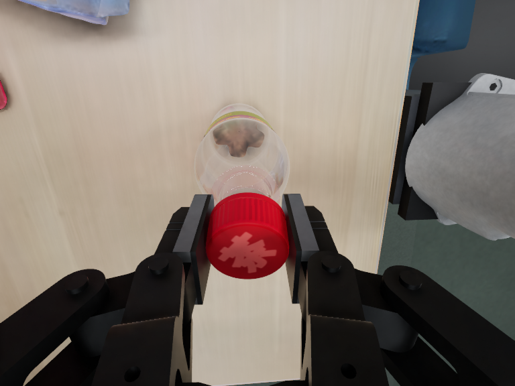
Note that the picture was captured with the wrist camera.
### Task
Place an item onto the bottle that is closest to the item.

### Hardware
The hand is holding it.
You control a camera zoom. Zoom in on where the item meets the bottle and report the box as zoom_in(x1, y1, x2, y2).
zoom_in(180, 150, 320, 290)
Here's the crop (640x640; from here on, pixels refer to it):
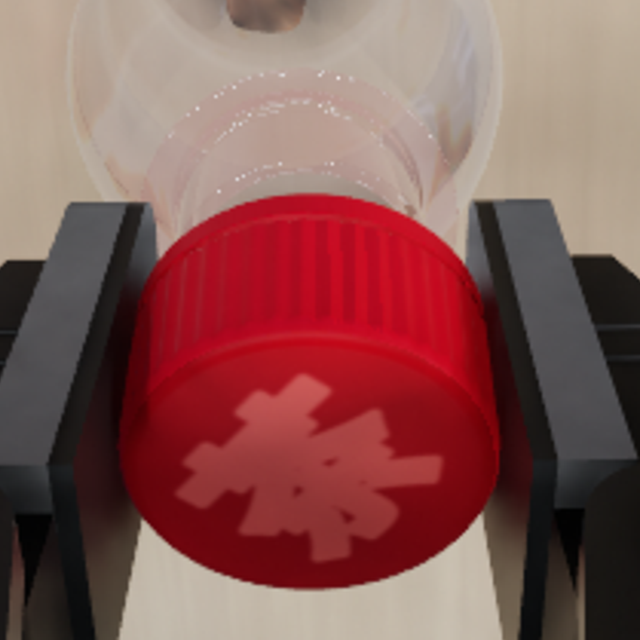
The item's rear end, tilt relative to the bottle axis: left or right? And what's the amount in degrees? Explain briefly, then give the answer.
Leading end at (311, 333)
10 mm back along its center line: (309, 418)
If it were straight, that would be at (316, 392)
The difference has a component of 8.3 px left
At about 12.86 px/mm, that's 8.3 / 12.86 = 0.6 mm
Its rear end leans asin(0.6 / 10) = 3° that way, so its leading end points right
Final answer: left, 3°
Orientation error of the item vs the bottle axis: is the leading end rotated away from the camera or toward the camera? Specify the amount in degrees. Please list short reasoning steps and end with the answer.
Leading end at (311, 333)
10 mm back along its center line: (309, 418)
If it were straight, that would be at (316, 392)
The difference has a component of 26.8 px away from the camera
At about 11.21 px/mm, that's 26.8 / 11.21 = 2.4 mm
Its rear end leans asin(2.4 / 10) = 14° that way, so its leading end points toward the camera
Final answer: toward, 14°
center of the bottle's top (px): (305, 284)
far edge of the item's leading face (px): (323, 454)
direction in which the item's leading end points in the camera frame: [-0.02, -0.58, 0.82]
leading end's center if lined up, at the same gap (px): (309, 341)
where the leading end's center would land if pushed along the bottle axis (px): (306, 277)
